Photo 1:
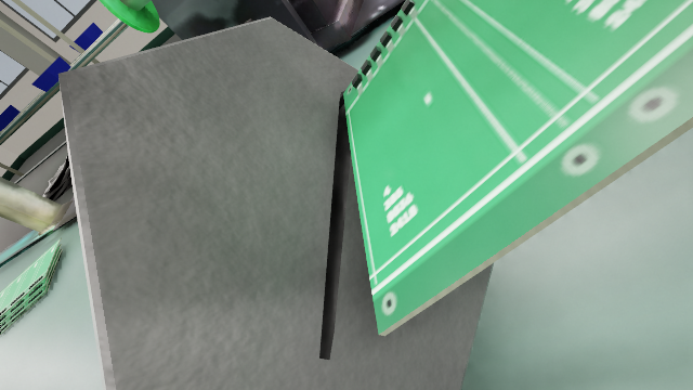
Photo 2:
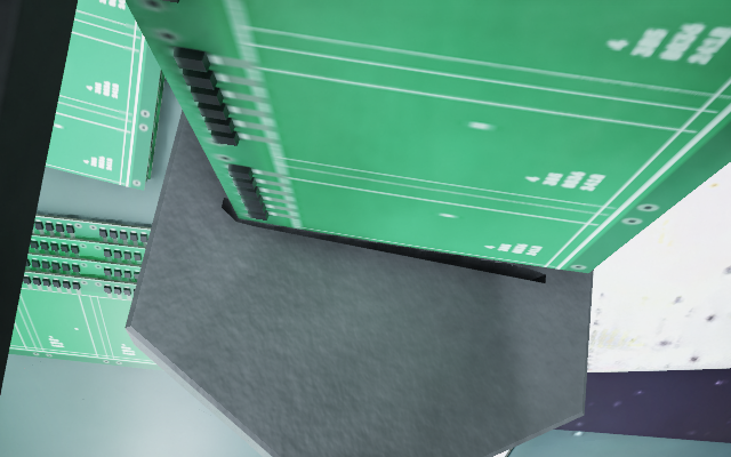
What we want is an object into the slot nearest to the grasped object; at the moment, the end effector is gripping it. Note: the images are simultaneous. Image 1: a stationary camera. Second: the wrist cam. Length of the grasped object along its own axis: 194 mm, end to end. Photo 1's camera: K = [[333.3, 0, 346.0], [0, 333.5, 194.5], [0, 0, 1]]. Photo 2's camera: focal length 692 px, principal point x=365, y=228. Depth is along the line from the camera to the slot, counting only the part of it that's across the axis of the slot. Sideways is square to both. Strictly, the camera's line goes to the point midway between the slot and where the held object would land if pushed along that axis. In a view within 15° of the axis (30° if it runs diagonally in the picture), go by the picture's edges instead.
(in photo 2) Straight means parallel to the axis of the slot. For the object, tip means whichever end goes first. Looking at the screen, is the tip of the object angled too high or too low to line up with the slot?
Too low
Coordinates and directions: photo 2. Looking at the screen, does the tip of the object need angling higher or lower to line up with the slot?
Higher
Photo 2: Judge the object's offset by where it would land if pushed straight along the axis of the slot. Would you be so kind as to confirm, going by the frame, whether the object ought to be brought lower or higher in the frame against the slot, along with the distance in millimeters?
Higher, 3 mm
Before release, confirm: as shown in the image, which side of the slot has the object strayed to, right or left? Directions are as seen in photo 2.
Right
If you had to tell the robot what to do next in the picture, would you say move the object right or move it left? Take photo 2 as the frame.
I'd say move it left.
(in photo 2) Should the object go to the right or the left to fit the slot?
It should go to the left.
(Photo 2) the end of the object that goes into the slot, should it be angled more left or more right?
left
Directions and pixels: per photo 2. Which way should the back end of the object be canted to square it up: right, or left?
It should be canted right.
